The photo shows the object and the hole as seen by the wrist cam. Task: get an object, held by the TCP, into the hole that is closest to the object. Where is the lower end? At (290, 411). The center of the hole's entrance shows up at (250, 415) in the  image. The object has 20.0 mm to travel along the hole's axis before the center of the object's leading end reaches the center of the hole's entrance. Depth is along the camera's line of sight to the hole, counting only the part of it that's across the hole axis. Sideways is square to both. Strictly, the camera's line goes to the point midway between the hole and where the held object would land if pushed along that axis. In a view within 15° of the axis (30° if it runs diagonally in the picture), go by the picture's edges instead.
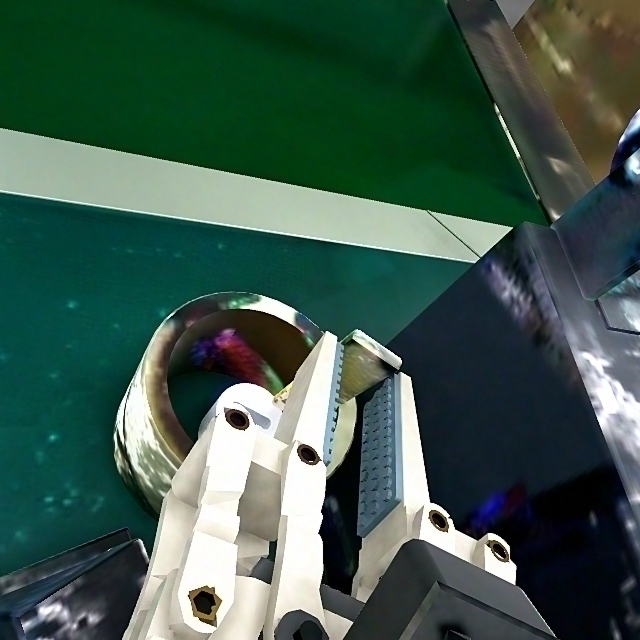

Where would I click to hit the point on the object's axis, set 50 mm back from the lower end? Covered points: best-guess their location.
(338, 377)
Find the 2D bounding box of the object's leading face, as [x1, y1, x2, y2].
[271, 396, 309, 426]
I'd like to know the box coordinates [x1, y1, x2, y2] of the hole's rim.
[230, 401, 270, 429]
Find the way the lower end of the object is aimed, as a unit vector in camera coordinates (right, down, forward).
[-0.39, 0.38, 0.84]
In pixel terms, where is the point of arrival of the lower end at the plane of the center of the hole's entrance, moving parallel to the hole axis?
(273, 428)
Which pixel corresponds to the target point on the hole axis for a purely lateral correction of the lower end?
(266, 397)
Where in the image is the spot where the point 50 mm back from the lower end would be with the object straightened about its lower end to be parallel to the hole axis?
(344, 358)
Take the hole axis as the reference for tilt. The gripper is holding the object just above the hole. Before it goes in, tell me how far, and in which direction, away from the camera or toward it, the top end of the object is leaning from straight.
9 degrees, toward the camera
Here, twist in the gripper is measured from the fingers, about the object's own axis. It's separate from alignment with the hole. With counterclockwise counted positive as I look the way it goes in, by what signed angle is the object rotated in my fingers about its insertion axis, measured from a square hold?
-7°
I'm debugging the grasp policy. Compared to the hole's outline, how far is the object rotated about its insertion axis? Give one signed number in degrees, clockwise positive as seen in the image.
5°
